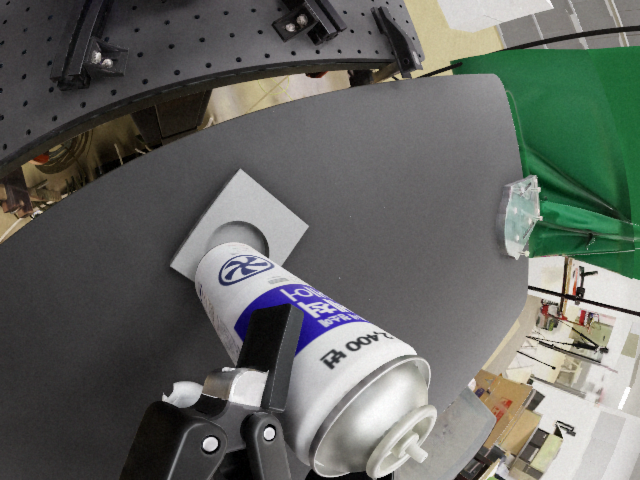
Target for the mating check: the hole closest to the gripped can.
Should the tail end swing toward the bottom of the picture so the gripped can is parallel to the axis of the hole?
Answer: no
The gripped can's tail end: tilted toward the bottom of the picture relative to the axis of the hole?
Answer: yes
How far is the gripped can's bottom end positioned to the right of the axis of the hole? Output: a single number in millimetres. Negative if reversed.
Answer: -12.7
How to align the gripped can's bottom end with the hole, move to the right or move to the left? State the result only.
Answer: right
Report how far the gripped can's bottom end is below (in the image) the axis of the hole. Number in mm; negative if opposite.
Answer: +12.7
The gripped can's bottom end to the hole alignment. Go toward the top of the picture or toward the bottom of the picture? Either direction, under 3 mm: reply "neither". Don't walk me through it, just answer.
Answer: up
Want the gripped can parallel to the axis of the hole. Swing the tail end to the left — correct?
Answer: yes
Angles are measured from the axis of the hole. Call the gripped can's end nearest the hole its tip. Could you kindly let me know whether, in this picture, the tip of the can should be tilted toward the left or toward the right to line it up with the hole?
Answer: The tip should be tilted toward the right.
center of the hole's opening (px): [237, 255]
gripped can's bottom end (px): [229, 277]
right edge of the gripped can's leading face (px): [262, 272]
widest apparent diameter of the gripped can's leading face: 70 px
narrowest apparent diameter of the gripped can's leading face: 64 px
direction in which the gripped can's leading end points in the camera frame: [-0.56, -0.21, 0.80]
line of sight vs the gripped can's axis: 26°
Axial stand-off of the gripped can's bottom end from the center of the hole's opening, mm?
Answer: Can't tell exactly from this far: about 13 to 39 mm. A closer look would help.
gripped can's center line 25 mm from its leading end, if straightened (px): [236, 285]
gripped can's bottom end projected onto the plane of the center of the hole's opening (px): [224, 270]
